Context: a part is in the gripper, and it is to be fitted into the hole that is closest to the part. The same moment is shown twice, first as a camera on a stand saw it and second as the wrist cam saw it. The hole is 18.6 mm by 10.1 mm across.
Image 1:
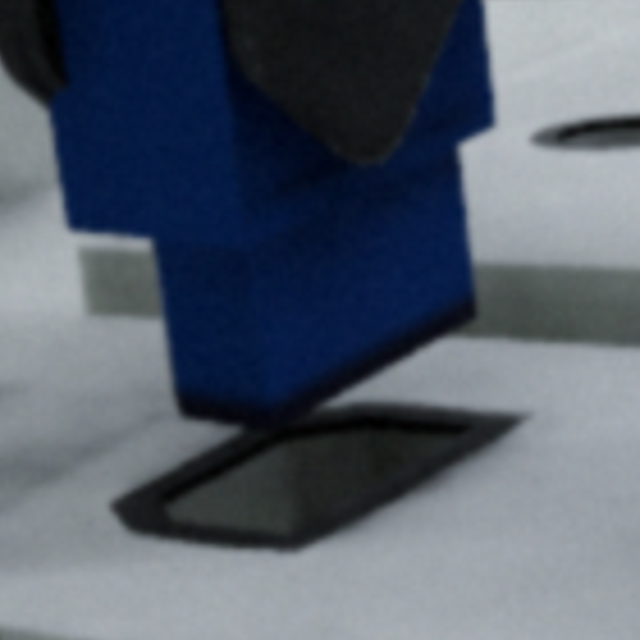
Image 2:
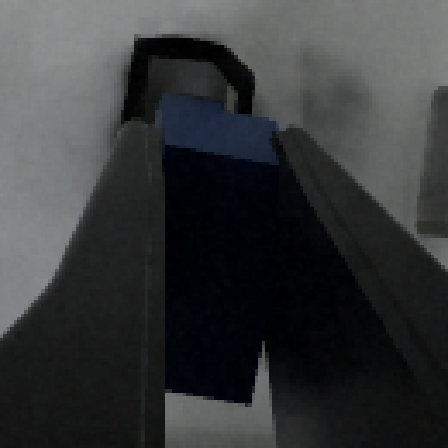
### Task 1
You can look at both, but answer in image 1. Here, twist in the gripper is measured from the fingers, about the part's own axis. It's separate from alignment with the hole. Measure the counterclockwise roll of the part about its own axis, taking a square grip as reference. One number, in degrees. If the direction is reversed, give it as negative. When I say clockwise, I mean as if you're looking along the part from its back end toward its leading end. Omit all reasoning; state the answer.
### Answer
-8
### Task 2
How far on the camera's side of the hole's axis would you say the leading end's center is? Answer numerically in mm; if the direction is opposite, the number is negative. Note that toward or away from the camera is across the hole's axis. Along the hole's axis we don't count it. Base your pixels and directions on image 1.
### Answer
-1.7
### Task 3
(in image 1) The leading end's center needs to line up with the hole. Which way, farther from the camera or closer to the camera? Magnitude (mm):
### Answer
1.7 mm closer
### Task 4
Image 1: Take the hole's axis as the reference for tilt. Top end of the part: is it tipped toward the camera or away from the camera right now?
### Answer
toward
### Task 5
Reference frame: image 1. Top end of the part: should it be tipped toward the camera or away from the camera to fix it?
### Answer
away
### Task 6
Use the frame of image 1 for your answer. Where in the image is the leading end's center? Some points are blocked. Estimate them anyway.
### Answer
(308, 362)
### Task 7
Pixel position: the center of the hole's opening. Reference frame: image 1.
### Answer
(302, 468)
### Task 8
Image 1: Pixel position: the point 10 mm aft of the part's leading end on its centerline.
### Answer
(284, 179)
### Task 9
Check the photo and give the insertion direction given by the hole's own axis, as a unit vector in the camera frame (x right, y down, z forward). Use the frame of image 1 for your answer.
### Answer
[0.15, 0.96, 0.25]
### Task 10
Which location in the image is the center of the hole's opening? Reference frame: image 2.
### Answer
(186, 143)
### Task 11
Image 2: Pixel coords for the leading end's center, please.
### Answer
(189, 179)
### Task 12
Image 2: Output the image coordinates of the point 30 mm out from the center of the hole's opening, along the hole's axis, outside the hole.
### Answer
(211, 275)
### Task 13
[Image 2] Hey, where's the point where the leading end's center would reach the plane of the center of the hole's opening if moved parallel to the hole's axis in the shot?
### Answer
(186, 160)
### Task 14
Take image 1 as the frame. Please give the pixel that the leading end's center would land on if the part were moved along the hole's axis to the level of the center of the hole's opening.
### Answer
(318, 457)
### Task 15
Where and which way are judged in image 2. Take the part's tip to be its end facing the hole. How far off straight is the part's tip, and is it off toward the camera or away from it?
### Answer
4°, away from the camera
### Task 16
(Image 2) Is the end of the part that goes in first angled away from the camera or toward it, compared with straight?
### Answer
away
